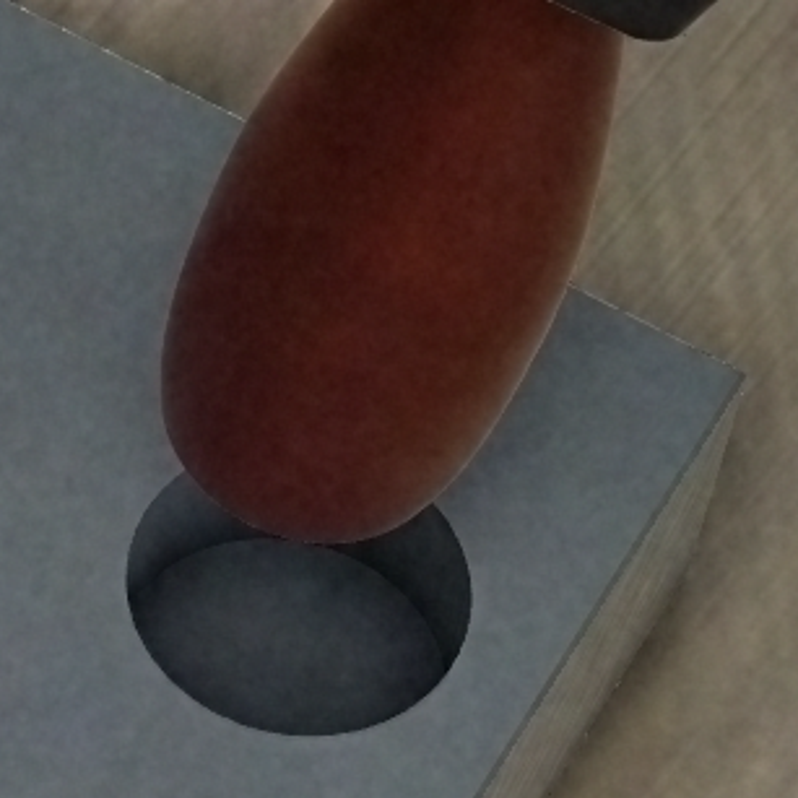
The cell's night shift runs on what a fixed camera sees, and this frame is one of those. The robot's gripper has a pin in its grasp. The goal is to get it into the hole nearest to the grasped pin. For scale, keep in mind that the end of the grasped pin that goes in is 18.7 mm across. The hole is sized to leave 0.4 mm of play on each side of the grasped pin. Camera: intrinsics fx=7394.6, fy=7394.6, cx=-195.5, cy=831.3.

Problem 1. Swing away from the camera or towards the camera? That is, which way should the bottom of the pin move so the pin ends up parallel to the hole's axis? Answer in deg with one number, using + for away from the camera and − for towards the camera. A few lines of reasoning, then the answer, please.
If it were straight, the pin would be seen about 34° from end-on
It's seen about 34° from end-on
Its tail end leans 34 - 34 = 0°
So: 0
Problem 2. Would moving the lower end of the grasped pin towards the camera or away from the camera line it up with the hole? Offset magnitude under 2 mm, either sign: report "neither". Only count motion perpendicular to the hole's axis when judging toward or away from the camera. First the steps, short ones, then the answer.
Bottom at (306, 416), hole at (299, 586)
Gap along the axis ≈ 17.5 mm
Pushed straight in, it lands at (270, 586)
Its miss has a component of 5.9 px towards the camera
Scale that way ≈ 15.12 px/mm
Offset = 5.9 / 15.12 = 0.4 mm
So: neither
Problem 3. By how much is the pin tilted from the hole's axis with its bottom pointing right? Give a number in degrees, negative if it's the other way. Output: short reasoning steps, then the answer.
Bottom at (306, 416)
30 mm back along its center line: (448, 115)
If it were straight, that would be at (374, 92)
The difference has a component of 77.4 px right
At about 19.9 px/mm, that's 77.4 / 19.9 = 3.9 mm
Its tail end leans asin(3.9 / 30) = 7° that way, so its bottom points left
So: -7
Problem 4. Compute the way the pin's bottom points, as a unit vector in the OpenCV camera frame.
[-0.18, 0.46, 0.87]
